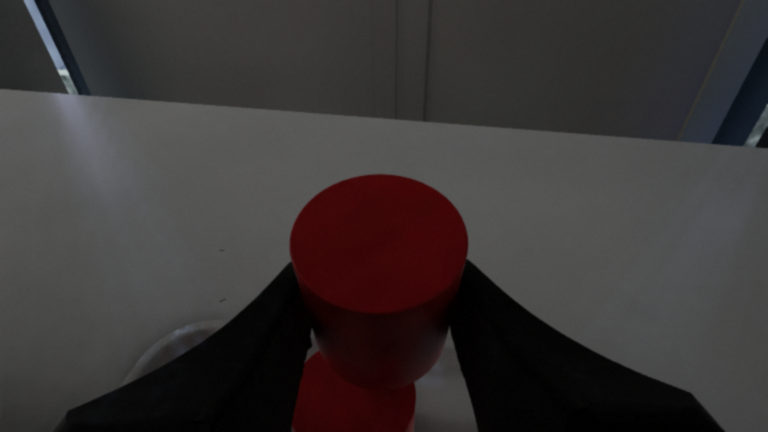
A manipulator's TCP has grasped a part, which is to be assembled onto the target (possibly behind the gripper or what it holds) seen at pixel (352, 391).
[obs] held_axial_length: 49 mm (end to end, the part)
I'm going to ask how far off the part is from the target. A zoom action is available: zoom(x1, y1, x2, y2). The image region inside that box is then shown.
zoom(240, 102, 570, 432)
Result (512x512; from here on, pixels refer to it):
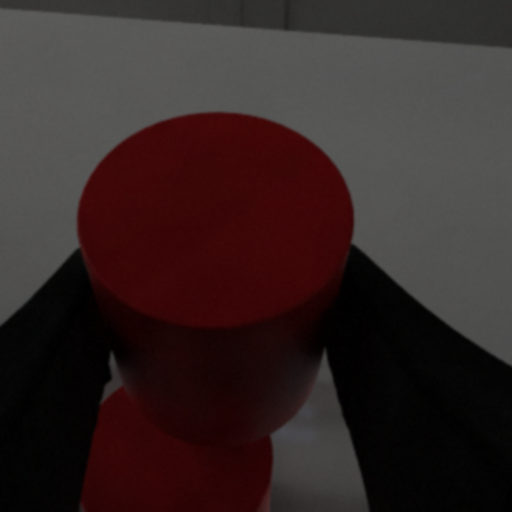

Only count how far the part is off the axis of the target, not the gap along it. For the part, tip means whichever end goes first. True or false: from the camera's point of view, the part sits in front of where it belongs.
False

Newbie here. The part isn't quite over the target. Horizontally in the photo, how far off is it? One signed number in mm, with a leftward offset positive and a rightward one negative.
-11.4 mm

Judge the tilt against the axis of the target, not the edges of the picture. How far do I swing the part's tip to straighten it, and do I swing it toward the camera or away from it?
12°, toward the camera

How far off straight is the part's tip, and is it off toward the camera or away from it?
12°, away from the camera

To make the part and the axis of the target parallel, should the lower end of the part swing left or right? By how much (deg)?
1 degree left
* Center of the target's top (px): [174, 449]
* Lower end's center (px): [219, 343]
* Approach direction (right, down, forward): [0.01, 0.81, 0.59]
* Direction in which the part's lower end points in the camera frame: [0.01, 0.67, 0.74]

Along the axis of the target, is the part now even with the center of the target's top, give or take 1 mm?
No
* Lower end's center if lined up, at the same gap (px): [168, 390]
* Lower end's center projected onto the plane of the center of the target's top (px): [220, 403]
